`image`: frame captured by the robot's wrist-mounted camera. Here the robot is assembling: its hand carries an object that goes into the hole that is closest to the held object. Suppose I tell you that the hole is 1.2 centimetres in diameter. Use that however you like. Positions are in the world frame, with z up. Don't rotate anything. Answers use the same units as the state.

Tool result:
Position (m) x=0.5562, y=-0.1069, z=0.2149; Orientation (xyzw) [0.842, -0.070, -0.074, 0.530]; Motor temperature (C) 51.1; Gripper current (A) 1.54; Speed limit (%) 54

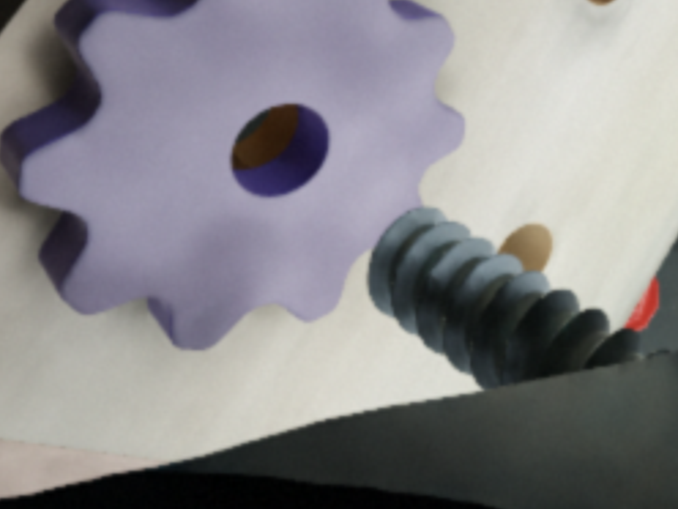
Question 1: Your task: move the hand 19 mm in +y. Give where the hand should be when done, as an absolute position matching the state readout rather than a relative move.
x=0.5562, y=-0.0879, z=0.2149
